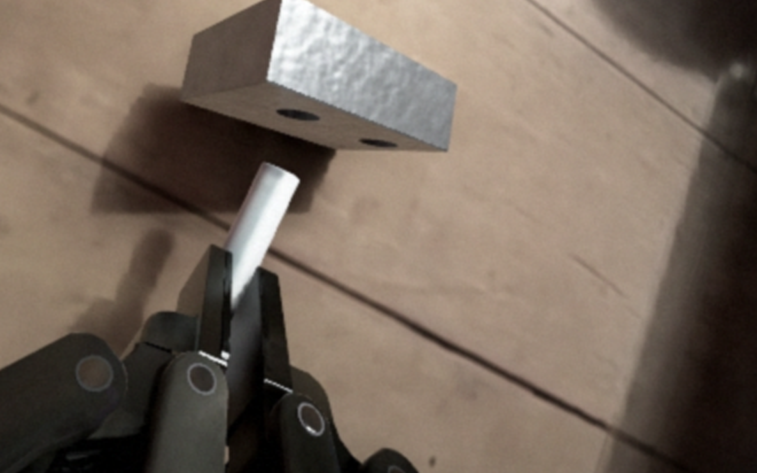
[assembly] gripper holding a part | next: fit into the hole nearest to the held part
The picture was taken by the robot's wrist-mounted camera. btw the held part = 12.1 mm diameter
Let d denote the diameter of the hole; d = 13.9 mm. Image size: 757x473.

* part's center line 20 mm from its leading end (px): (252, 232)
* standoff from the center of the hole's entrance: 18 mm
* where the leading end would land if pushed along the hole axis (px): (292, 111)
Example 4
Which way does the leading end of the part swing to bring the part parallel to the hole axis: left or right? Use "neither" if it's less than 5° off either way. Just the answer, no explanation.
left
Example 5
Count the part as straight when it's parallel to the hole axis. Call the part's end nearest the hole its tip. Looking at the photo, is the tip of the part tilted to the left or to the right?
To the right.
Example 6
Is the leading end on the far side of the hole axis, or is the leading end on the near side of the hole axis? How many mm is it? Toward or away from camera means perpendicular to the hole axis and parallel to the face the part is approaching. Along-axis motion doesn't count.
Hard to tell from this view: probably between 12 mm to the near side and 0 mm. A closer look or another angle would help.
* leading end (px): (281, 170)
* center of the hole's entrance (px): (297, 115)
